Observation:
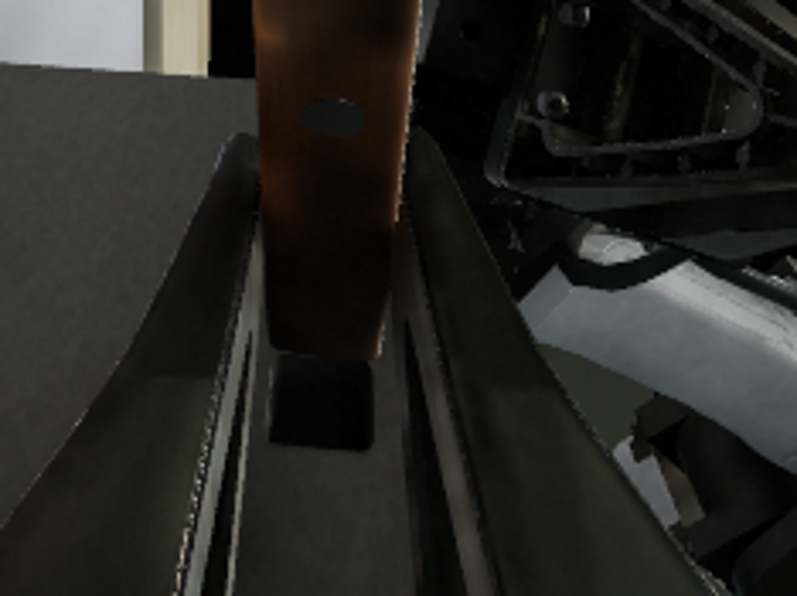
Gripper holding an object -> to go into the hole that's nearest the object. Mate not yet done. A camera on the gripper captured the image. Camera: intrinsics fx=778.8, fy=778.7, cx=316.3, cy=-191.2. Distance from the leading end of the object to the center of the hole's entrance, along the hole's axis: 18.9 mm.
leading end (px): [326, 316]
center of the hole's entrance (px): [320, 400]
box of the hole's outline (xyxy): [262, 353, 373, 453]
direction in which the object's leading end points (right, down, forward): [-0.02, 0.78, 0.62]
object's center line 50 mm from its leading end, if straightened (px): [342, 36]
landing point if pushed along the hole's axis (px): [321, 395]
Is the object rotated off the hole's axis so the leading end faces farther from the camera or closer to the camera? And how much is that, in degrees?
farther, 12 deg
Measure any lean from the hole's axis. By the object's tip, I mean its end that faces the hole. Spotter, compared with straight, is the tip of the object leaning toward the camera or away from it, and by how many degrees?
Away from the camera, 12°
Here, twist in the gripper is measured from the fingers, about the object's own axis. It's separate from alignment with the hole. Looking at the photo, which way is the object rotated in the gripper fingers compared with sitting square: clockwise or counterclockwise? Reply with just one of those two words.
clockwise
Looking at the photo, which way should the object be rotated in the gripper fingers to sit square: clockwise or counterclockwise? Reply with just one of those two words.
counterclockwise
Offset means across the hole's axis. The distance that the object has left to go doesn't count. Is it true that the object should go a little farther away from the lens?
No
